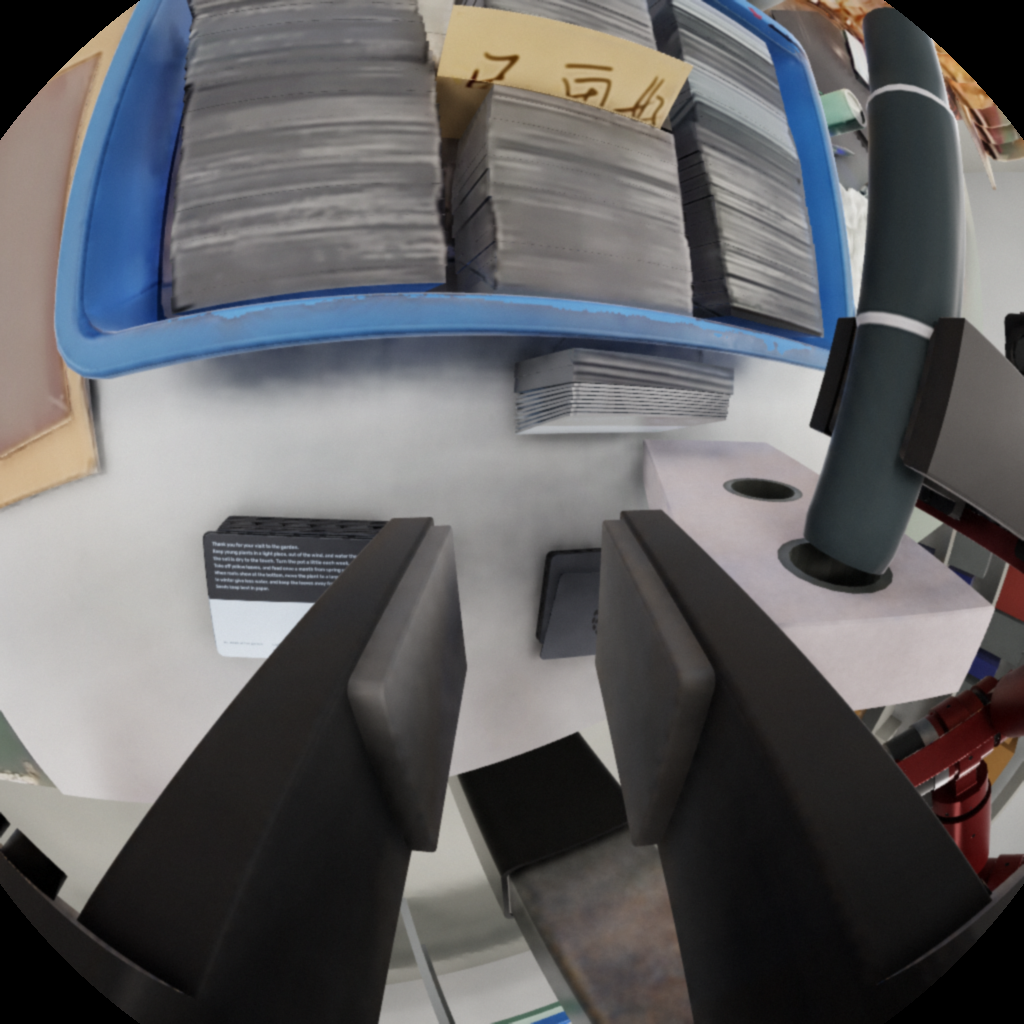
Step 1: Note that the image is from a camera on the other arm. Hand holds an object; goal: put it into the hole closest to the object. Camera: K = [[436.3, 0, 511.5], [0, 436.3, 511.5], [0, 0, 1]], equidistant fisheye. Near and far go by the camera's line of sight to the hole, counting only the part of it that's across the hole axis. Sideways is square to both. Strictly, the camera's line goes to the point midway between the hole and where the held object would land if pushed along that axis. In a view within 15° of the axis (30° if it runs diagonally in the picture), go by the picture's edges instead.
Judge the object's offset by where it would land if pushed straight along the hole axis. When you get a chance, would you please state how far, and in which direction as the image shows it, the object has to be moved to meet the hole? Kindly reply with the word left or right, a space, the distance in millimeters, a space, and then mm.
left 1.4 mm

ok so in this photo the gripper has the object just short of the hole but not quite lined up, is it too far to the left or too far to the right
too far to the right

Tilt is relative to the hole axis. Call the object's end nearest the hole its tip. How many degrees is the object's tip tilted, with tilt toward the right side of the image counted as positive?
-11°

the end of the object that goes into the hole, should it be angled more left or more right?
right

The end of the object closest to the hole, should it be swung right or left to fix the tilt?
It should be swung right.

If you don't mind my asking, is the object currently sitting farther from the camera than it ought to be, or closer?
closer
